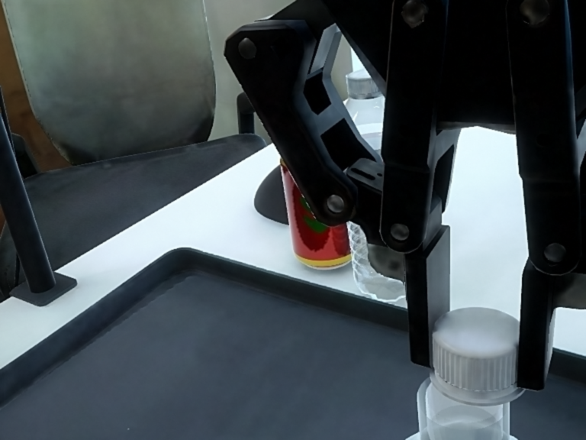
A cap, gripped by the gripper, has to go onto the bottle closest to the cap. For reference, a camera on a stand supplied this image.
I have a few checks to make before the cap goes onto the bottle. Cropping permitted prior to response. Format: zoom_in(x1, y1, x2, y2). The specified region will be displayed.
zoom_in(376, 230, 586, 440)
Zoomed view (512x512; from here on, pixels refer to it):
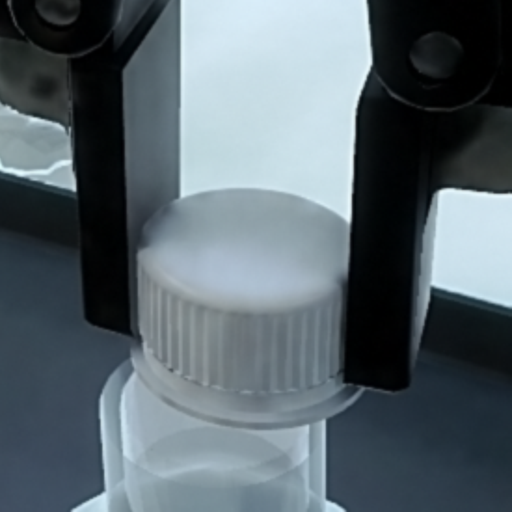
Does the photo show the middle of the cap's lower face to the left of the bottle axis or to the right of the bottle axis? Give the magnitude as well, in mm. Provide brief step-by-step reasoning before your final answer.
Bottom at (248, 358), bottle at (214, 403)
Gap along the axis ≈ 7.2 mm
Pushed straight on, it lands at (249, 405)
Its miss has a component of 35.4 px to the right
Scale that way ≈ 8.61 px/mm
Offset = 35.4 / 8.61 = 4.1 mm
Answer: 4.1 mm right
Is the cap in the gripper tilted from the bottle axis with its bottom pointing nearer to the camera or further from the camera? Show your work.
If it were straight, the cap would be seen about 50° from end-on
It's seen about 54° from end-on
Its rear end leans 54 - 50 = 4° further from the camera, so its bottom points nearer to the camera
Answer: Nearer
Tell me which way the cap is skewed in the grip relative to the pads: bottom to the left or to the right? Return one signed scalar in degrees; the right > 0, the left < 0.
1
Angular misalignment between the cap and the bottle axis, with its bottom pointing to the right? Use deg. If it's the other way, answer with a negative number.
-1
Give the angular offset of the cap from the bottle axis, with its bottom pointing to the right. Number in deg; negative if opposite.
-1
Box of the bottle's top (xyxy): [120, 343, 309, 470]
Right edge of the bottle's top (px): (310, 408)
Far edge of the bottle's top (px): (213, 343)
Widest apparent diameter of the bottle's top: 189 px
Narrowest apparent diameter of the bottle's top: 125 px
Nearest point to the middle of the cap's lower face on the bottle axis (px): (213, 357)
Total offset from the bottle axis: 4.1 mm
